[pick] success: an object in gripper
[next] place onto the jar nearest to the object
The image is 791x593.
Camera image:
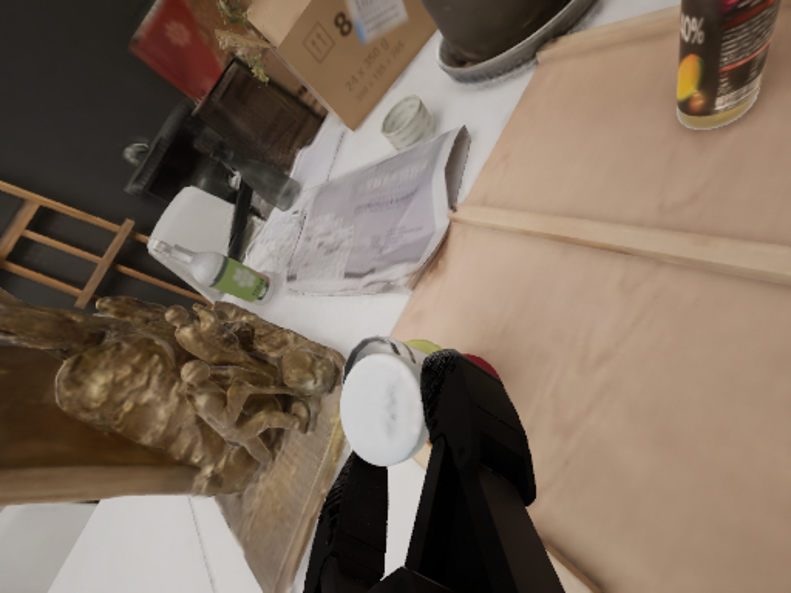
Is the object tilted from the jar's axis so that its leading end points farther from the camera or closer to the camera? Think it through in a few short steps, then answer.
Leading end at (388, 405)
10 mm back along its center line: (377, 407)
If it were straight, that would be at (377, 403)
The difference has a component of 0.7 px closer to the camera
At about 1.38 px/mm, that's 0.7 / 1.38 = 0.5 mm
Its tail end leans asin(0.5 / 10) = 3° that way, so its leading end points farther from the camera
Final answer: farther
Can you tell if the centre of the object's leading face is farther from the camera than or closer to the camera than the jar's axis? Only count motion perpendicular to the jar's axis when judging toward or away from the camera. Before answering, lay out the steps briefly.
Leading end at (388, 405), jar at (367, 371)
Gap along the axis ≈ 19.0 mm
Pushed straight on, it lands at (407, 409)
Its miss has a component of 47.8 px closer to the camera
Scale that way ≈ 1.15 px/mm
Offset = 47.8 / 1.15 = 41.6 mm
Final answer: closer
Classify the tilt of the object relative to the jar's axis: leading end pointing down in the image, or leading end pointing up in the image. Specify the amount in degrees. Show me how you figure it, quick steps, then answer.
Leading end at (388, 405)
10 mm back along its center line: (377, 407)
If it were straight, that would be at (377, 403)
The difference has a component of 3.6 px down in the image
At about 1.91 px/mm, that's 3.6 / 1.91 = 1.9 mm
Its tail end leans asin(1.9 / 10) = 11° that way, so its leading end points up in the image
Final answer: 11 deg up
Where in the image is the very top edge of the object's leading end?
(396, 353)
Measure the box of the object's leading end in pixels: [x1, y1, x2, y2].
[351, 353, 433, 463]
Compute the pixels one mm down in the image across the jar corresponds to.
1.4
